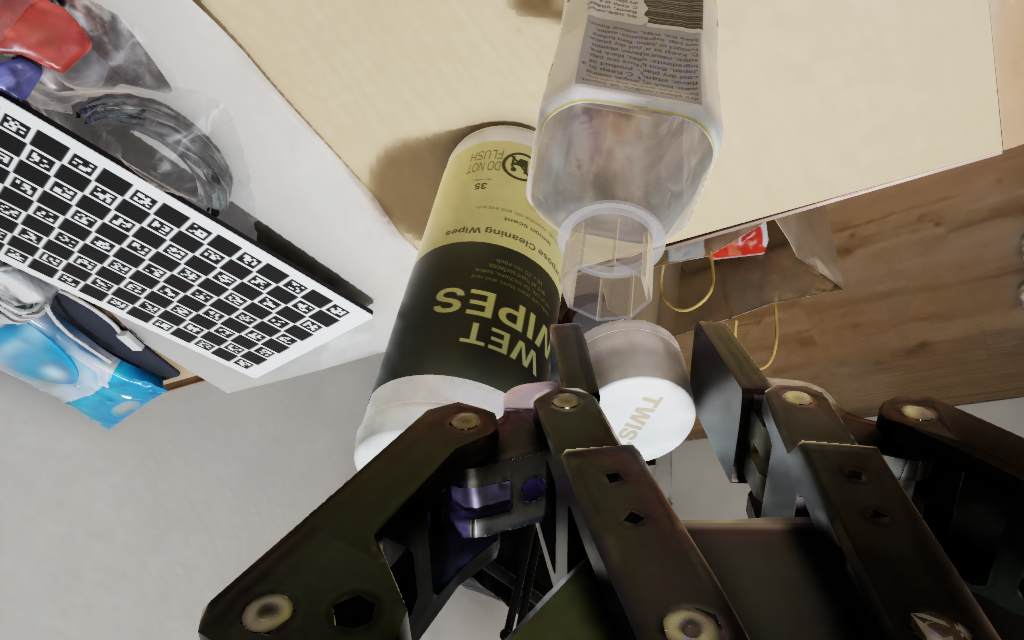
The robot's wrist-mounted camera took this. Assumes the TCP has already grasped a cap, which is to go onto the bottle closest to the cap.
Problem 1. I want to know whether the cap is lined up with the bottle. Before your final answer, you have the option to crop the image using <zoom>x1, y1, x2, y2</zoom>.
<zoom>480, 200, 740, 460</zoom>
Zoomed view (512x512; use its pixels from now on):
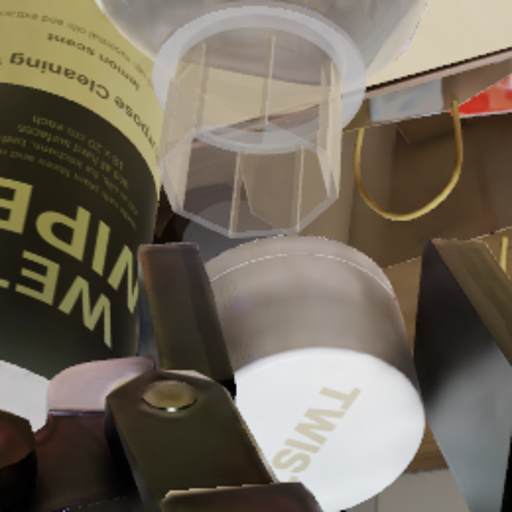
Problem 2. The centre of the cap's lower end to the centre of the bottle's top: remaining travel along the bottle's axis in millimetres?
23.1 mm
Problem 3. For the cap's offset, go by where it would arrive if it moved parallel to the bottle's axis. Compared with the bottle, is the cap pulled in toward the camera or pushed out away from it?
Pushed out
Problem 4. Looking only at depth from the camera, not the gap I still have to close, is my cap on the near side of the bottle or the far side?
It's on the far side.
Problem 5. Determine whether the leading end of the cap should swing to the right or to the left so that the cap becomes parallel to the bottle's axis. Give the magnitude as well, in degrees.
11.8 degrees right
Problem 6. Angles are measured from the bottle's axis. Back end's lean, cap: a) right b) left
a
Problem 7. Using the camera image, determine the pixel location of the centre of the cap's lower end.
x=279, y=329
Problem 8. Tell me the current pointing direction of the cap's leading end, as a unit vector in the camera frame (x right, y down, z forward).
[-0.04, -0.57, 0.82]
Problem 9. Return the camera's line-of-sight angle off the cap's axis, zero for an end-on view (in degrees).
40.1
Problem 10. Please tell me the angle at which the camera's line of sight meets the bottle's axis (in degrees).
48.9
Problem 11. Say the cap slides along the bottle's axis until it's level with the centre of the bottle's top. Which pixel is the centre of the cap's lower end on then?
x=289, y=200
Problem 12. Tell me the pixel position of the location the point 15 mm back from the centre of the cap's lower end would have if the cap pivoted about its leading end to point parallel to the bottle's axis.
x=272, y=423
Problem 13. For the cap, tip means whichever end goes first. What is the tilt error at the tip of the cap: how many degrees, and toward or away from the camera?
16.6° away from the camera
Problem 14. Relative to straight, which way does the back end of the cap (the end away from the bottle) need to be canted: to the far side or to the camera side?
Far side
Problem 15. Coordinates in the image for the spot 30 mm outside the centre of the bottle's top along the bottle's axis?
x=230, y=352
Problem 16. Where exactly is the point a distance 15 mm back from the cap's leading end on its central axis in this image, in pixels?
x=298, y=402
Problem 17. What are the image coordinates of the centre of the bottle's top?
x=247, y=182
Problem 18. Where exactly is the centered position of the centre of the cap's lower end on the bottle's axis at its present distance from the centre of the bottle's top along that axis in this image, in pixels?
x=234, y=310
